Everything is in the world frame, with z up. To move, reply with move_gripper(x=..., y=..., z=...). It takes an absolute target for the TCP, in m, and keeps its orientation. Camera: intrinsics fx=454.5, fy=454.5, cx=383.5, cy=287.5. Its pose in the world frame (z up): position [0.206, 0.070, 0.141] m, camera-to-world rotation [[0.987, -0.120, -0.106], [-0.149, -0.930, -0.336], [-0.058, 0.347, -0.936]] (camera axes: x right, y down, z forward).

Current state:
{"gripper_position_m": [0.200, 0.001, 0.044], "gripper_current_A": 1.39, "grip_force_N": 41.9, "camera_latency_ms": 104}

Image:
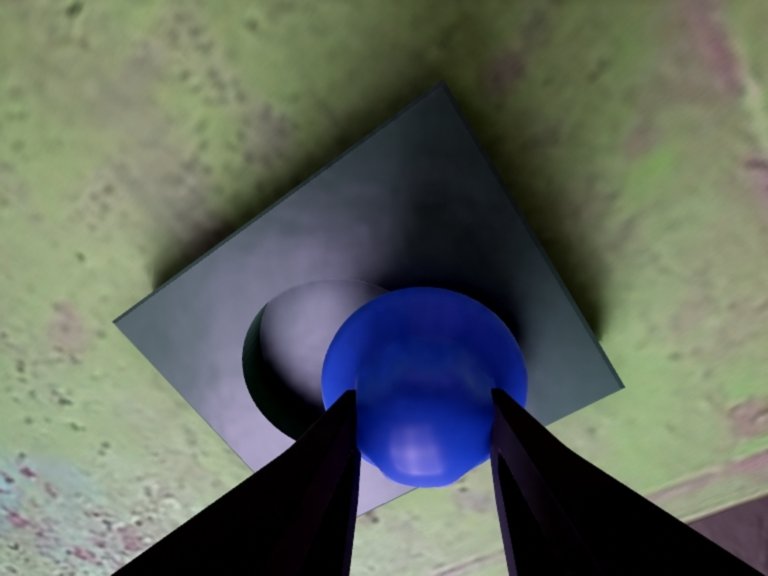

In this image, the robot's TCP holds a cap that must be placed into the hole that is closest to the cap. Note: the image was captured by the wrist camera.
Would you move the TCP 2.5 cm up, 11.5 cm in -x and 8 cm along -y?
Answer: move_gripper(x=0.085, y=-0.079, z=0.069)
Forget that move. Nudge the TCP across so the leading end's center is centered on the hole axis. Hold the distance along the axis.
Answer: move_gripper(x=0.176, y=0.003, z=0.044)
